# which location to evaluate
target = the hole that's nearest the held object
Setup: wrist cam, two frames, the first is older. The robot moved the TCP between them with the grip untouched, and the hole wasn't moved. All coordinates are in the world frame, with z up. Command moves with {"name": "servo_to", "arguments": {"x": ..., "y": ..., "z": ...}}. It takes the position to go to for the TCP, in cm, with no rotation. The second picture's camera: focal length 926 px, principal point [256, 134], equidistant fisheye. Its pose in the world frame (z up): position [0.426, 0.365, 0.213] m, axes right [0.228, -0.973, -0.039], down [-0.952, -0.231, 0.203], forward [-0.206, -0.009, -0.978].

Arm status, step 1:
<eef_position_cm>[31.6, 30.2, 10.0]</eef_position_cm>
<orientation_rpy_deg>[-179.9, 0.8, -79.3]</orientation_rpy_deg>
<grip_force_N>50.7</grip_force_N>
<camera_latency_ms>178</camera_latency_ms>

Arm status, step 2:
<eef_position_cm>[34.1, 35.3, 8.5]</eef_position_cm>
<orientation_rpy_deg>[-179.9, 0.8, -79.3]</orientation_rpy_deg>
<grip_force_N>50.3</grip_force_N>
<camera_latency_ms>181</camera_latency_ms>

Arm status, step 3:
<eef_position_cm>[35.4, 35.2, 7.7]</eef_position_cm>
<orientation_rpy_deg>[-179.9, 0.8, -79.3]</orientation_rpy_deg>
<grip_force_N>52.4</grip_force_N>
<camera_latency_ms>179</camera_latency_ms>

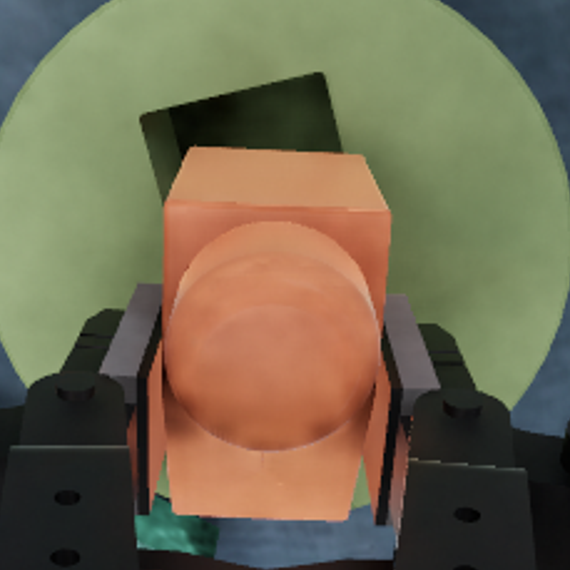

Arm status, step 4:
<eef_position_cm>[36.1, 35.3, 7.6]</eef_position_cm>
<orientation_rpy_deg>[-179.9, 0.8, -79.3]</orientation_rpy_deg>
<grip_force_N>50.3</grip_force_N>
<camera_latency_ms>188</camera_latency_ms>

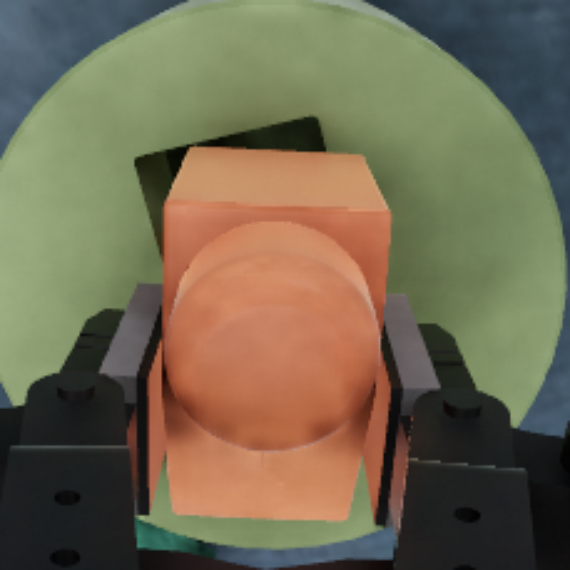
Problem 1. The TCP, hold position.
{"name": "servo_to", "arguments": {"x": 36.1, "y": 35.3, "z": 7.6}}
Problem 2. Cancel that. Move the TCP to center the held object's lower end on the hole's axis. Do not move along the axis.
{"name": "servo_to", "arguments": {"x": 36.3, "y": 35.4, "z": 7.6}}
